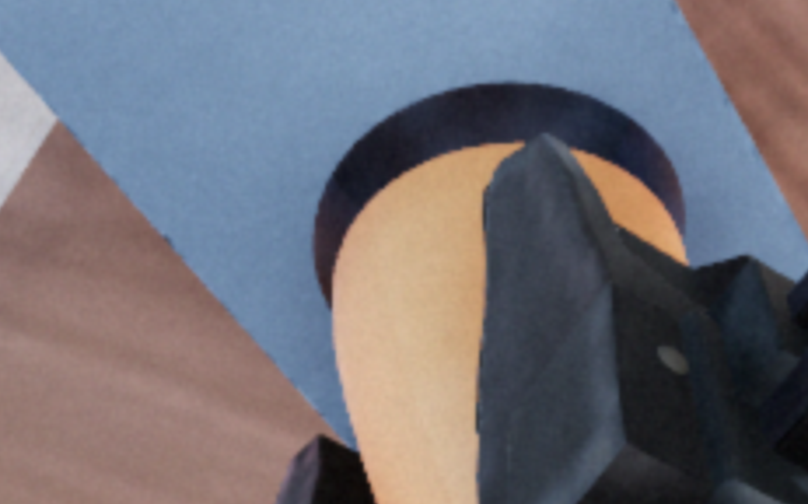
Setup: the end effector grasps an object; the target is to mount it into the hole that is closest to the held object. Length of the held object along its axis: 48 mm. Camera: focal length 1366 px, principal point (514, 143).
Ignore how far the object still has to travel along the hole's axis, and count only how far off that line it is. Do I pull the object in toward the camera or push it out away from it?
Pull it in toward the camera, 3.7 mm.
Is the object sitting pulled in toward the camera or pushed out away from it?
Pushed out away from the camera, 3.7 mm.
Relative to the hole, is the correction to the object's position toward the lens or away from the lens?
Toward the lens
